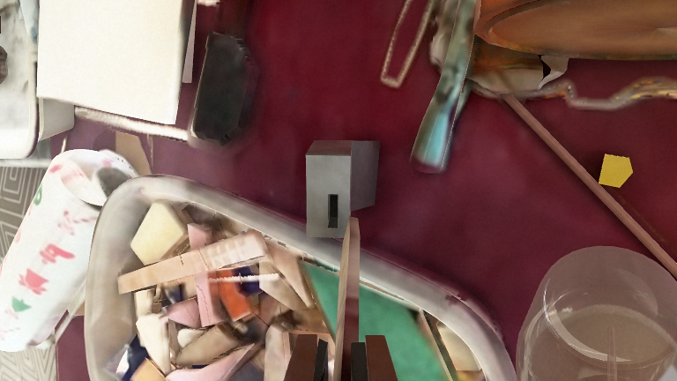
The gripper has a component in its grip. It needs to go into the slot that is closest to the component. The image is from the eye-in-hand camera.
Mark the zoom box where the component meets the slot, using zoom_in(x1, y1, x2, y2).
zoom_in(250, 160, 400, 310)
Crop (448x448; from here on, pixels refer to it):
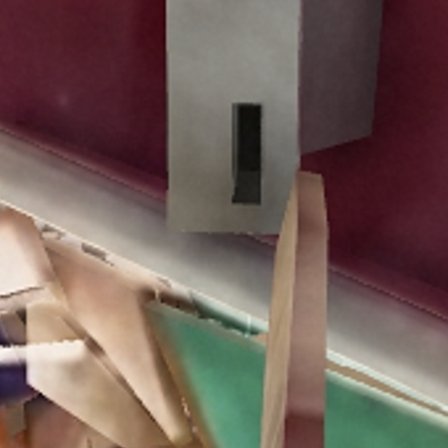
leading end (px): [298, 212]
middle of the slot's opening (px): [246, 154]
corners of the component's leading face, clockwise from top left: [296, 168], [322, 174], [300, 255], [275, 249]
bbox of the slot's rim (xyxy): [231, 103, 262, 204]
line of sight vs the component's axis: 21.0°
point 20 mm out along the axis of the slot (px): [238, 200]
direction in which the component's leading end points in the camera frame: [0.04, -0.27, 0.96]
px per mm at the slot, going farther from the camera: 6.5
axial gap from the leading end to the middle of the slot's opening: 7 mm
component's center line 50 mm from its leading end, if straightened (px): [292, 377]
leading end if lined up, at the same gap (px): [244, 168]
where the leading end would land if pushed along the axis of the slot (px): [299, 196]
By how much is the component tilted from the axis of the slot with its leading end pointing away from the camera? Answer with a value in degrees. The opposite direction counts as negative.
-0.8
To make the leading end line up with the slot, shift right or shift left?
left
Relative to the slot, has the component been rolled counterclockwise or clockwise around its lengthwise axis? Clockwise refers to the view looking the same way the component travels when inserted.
clockwise
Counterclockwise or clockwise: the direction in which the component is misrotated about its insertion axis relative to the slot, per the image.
clockwise
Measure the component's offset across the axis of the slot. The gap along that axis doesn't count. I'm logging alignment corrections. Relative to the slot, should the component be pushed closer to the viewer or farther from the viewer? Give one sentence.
It should be pushed closer to the viewer.
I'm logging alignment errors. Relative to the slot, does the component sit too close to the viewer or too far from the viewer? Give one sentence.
It sits too far from the viewer.
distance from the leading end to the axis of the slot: 10 mm
